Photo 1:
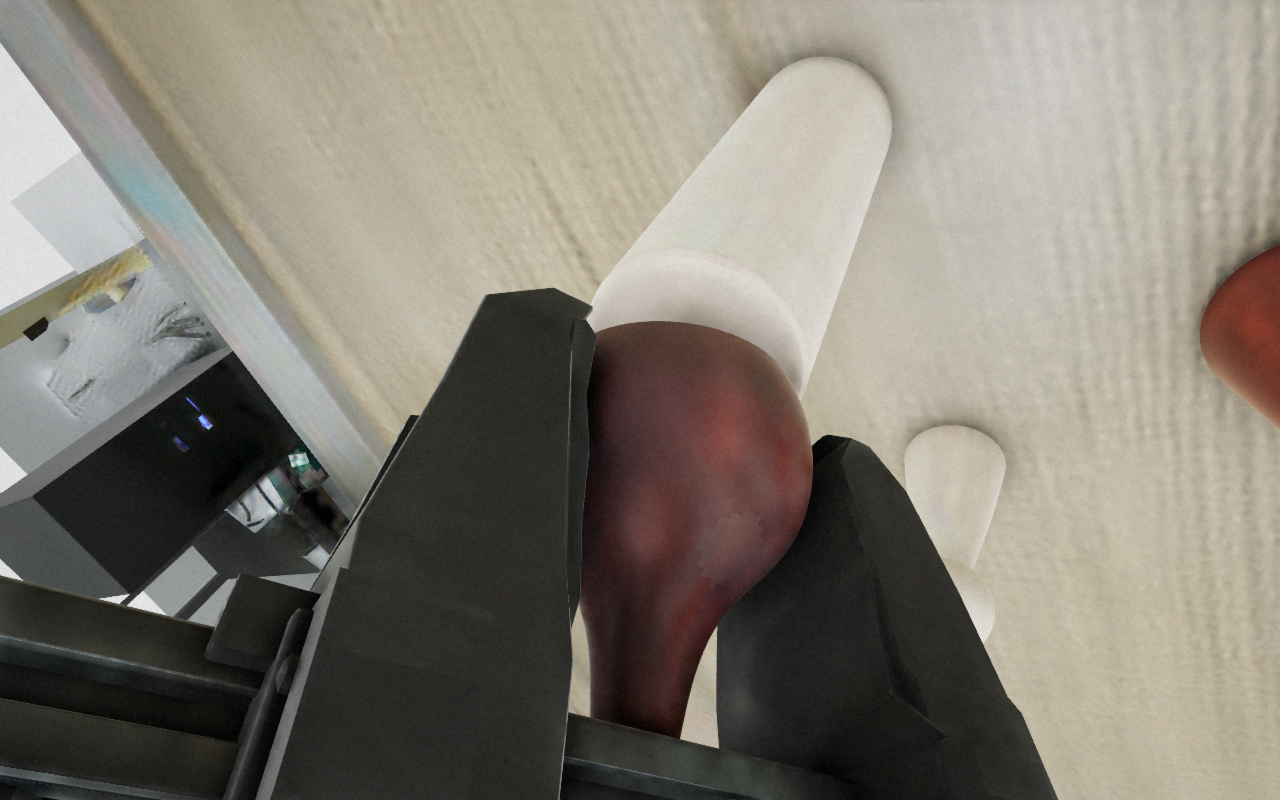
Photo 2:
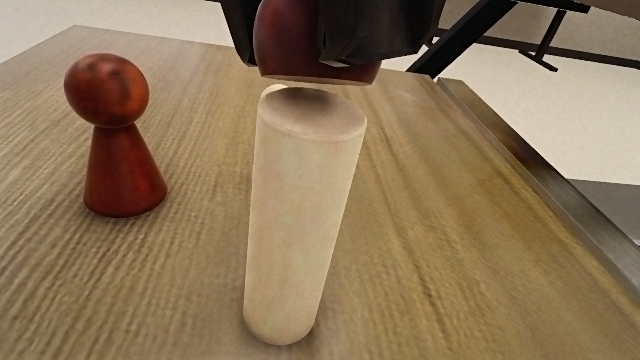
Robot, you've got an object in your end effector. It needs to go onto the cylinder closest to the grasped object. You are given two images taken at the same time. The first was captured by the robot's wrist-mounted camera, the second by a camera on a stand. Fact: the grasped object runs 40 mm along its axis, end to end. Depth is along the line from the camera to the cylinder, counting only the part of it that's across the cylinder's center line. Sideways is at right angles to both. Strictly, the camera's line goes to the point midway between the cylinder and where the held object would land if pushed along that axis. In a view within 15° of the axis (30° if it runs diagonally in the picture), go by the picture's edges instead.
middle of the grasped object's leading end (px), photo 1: (673, 393)
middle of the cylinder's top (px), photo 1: (689, 361)
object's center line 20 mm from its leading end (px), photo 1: (655, 553)
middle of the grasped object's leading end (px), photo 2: (316, 80)
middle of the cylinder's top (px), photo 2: (313, 107)
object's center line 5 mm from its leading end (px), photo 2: (318, 60)
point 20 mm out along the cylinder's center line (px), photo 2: (327, 28)
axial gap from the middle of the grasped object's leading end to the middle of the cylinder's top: 7.3 mm
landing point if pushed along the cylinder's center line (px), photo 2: (312, 107)
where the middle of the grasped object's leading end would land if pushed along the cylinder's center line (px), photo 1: (692, 360)

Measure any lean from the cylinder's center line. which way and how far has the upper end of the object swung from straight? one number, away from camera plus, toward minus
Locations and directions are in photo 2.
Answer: +23°

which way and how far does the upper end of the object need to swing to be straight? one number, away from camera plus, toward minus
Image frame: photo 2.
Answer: -23°

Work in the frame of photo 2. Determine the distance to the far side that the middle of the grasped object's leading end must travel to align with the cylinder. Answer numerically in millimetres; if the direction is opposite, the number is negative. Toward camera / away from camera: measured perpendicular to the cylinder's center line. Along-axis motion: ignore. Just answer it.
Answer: 0.1

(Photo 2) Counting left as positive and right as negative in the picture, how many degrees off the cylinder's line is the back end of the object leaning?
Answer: 6°
